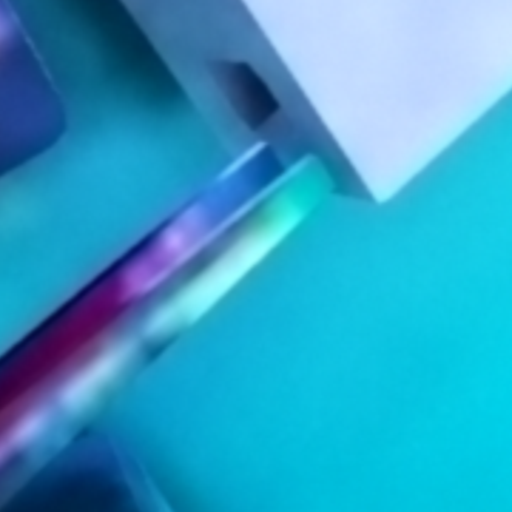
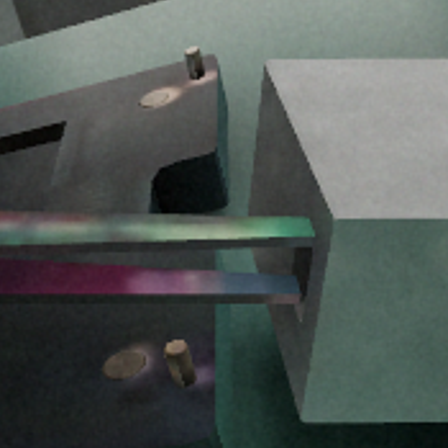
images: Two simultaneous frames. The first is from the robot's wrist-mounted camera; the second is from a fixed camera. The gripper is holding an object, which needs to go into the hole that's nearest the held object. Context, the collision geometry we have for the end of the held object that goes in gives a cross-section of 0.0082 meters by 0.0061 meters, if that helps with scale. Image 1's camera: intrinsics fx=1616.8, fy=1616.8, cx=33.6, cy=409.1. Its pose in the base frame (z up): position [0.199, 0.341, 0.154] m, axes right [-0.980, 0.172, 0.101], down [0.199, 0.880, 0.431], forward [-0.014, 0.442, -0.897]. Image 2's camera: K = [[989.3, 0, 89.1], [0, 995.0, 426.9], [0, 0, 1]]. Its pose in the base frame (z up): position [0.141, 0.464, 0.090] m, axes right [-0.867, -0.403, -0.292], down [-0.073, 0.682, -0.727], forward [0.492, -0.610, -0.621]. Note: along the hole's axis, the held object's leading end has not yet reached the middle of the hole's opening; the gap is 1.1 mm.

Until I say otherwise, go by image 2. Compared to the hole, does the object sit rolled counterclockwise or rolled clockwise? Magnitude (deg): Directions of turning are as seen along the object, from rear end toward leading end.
clockwise, 6°

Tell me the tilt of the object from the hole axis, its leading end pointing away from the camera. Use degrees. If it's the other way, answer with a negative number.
1

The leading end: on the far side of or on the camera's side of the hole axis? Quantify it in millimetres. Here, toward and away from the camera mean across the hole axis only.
camera's side, 6.5 mm

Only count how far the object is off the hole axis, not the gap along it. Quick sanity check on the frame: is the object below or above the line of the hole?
Above

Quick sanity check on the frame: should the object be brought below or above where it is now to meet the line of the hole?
Below
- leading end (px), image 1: (298, 162)
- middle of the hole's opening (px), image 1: (250, 98)
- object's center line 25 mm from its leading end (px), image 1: (65, 374)
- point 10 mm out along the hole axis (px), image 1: (157, 179)
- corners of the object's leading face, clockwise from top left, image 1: (261, 138), (316, 154), (336, 186), (280, 169)
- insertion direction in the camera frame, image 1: [0.74, -0.66, 0.09]
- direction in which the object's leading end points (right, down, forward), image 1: [0.73, -0.67, 0.11]
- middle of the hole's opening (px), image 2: (300, 269)
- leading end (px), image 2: (304, 261)
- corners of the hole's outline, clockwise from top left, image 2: (300, 212), (313, 246), (301, 327), (289, 290)
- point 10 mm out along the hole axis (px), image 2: (207, 270)
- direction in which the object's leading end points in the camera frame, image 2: [1.00, 0.00, 0.03]
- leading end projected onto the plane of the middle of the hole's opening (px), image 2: (315, 261)
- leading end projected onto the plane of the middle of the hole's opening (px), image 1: (308, 153)

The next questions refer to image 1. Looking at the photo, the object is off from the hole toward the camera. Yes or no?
Yes

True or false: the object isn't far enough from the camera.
True
